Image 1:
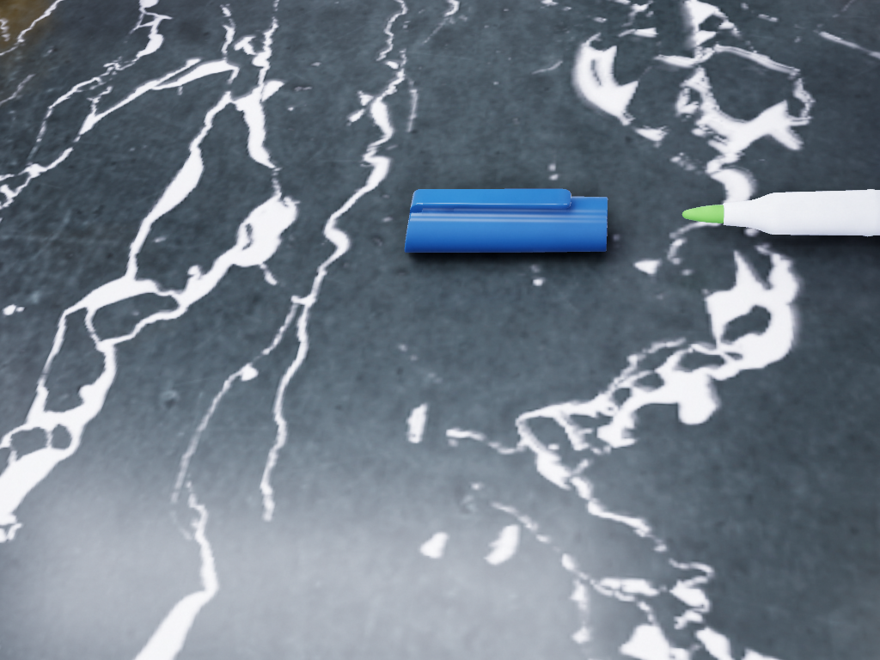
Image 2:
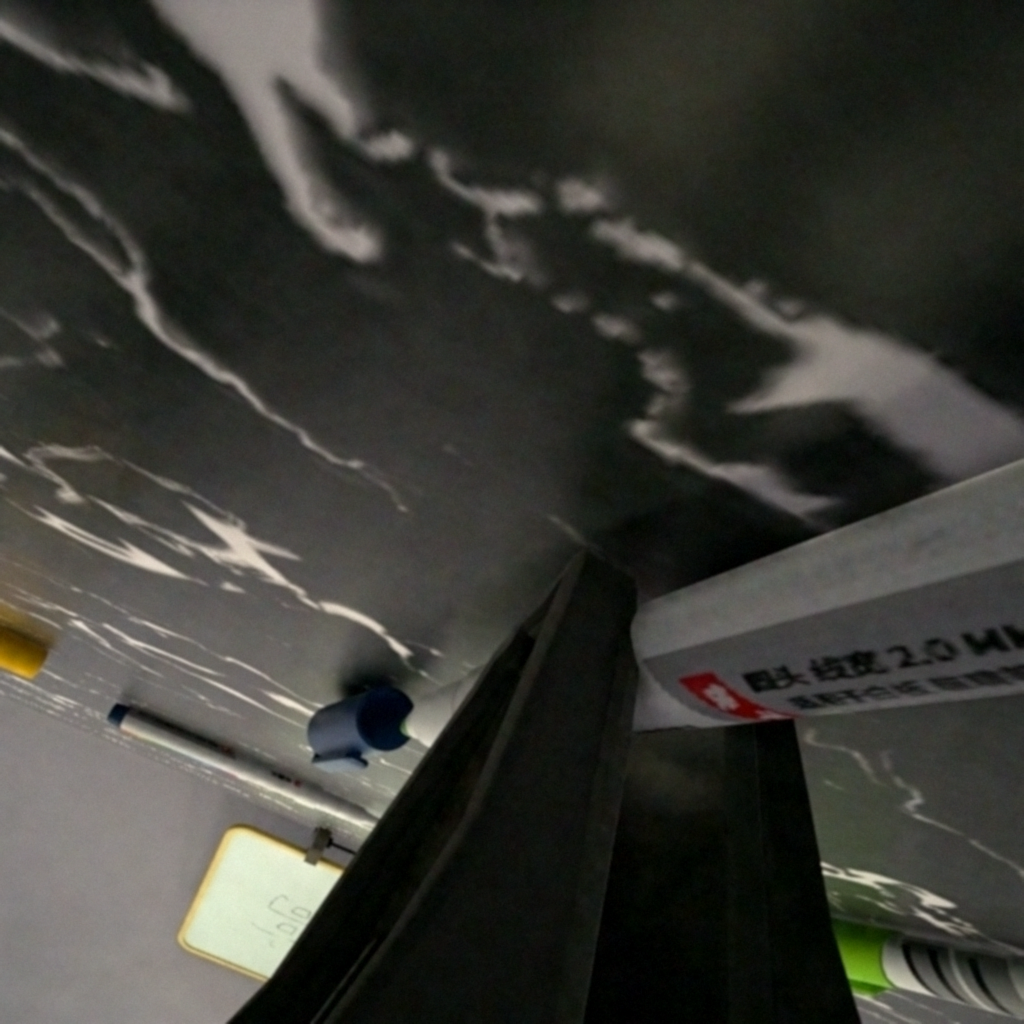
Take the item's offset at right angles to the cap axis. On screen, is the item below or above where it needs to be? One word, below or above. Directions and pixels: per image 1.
above

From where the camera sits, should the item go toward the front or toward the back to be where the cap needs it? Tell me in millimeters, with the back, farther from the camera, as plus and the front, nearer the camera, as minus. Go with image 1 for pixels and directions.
+1.8 mm
